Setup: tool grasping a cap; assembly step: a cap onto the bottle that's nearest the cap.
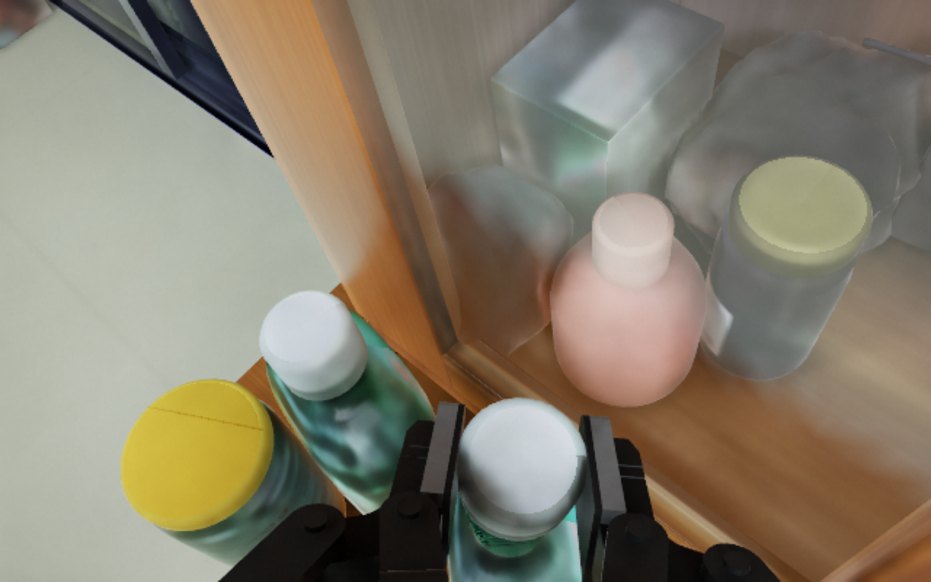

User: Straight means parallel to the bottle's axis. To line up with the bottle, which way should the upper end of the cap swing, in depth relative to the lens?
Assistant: Away from the lens

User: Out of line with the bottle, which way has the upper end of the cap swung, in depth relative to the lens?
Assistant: Toward the lens

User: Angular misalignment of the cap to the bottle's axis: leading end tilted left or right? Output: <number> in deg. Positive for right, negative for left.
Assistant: -6.1
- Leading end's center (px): (516, 478)
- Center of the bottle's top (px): (502, 497)
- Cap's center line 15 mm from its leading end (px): (520, 466)
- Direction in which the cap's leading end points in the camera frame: [0.00, 0.42, 0.91]
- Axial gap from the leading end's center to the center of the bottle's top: 14 mm
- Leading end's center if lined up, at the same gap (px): (497, 481)
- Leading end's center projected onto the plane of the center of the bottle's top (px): (521, 494)
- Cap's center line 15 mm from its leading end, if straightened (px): (511, 460)
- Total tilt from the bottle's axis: 10.3 deg
